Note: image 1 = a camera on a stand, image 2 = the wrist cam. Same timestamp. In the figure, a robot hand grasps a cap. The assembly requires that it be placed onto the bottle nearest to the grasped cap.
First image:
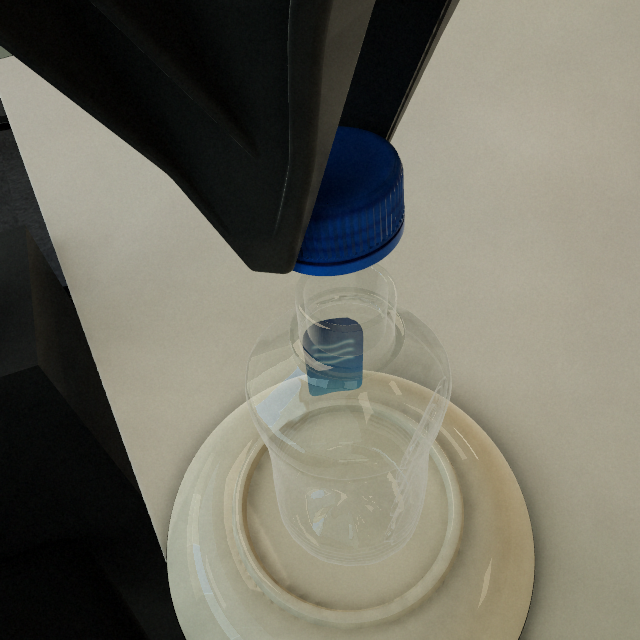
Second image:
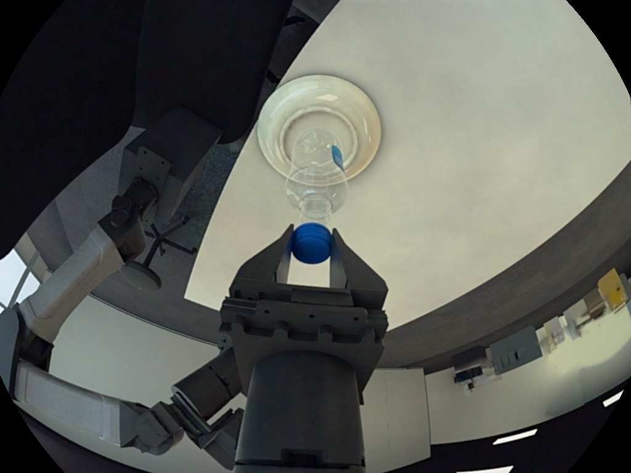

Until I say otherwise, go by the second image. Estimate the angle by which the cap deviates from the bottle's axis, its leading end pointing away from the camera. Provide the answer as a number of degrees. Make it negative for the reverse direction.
4.4
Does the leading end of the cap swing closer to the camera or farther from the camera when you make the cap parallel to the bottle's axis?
Closer
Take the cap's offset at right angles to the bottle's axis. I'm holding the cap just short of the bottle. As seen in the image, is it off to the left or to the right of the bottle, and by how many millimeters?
To the left, 2.3 mm
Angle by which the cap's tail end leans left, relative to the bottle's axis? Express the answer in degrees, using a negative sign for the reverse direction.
0.0
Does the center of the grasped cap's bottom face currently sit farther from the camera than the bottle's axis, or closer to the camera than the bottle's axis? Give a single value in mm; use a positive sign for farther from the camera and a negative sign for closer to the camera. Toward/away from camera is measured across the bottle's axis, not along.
-1.7
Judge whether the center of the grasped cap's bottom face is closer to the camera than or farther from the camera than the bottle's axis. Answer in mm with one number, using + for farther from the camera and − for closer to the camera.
-1.7
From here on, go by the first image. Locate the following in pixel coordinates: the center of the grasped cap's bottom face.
[332, 226]
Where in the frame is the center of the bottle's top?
[345, 291]
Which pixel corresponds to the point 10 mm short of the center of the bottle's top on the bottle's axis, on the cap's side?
[345, 263]
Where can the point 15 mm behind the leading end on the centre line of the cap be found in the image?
[325, 169]
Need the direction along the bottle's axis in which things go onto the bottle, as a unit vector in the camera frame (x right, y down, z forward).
[0.05, 0.63, 0.77]
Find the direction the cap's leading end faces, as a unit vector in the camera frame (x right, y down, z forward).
[0.12, 0.66, 0.75]
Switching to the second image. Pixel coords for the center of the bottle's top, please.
[315, 219]
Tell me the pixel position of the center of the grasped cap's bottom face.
[312, 237]
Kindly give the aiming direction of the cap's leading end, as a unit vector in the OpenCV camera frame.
[0.02, -0.69, 0.73]
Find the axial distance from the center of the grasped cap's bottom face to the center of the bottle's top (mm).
23.0 mm
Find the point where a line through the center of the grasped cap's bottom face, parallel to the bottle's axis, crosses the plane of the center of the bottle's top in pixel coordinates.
[312, 217]
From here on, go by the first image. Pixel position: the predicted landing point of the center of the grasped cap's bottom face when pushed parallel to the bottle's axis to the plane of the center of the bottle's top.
[335, 295]
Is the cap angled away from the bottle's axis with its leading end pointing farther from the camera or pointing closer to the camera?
Closer
